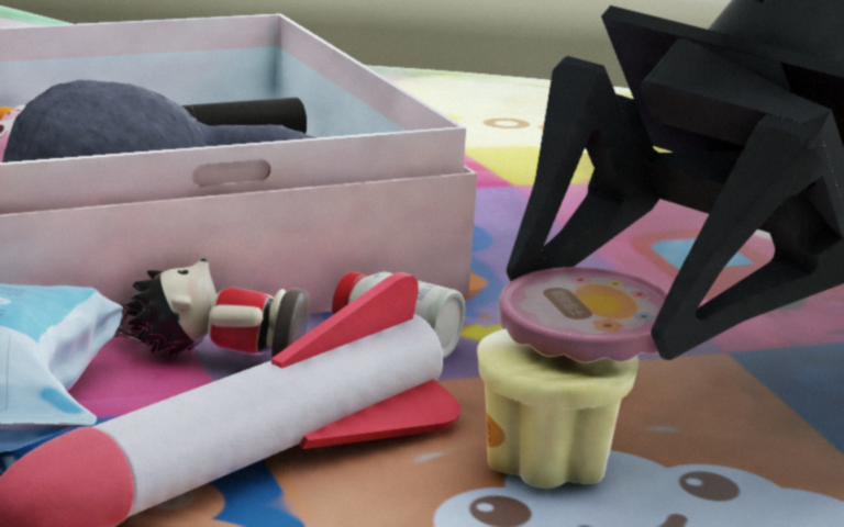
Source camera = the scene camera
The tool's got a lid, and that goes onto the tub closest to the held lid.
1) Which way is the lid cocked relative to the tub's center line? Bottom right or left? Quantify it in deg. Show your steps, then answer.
Bottom at x=587, y=325
10 mm back along its center line: x=589, y=297
If it were straight, that would be at x=589, y=296
The difference has a component of 0.7 px left
At about 3.11 px/mm, that's 0.7 / 3.11 = 0.2 mm
Its top leans asin(0.2 / 10) = 1° that way, so its bottom points right
Answer: Right, 1°
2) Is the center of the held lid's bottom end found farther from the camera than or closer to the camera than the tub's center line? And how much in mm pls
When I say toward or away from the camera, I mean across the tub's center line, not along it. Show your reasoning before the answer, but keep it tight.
Bottom at x=587, y=325, tub at x=558, y=355
Gap along the axis ≈ 6.4 mm
Pushed straight on, it lands at x=585, y=343
Its miss has a component of 14.3 px farther from the camera
Scale that way ≈ 1.17 px/mm
Offset = 14.3 / 1.17 = 12.2 mm
Answer: Farther, 12.2 mm
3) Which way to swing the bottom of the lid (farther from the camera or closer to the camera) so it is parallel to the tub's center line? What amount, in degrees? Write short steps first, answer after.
Bottom at x=587, y=325
10 mm back along its center line: x=589, y=297
If it were straight, that would be at x=589, y=296
The difference has a component of 0.6 px closer to the camera
At about 1.09 px/mm, that's 0.6 / 1.09 = 0.6 mm
Its top leans asin(0.6 / 10) = 3° that way, so its bottom points farther from the camera
Answer: Closer, 3°
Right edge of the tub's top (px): x=639, y=362
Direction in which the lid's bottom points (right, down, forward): [-0.03, 0.92, 0.40]
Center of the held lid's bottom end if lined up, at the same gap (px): x=559, y=336
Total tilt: 4°
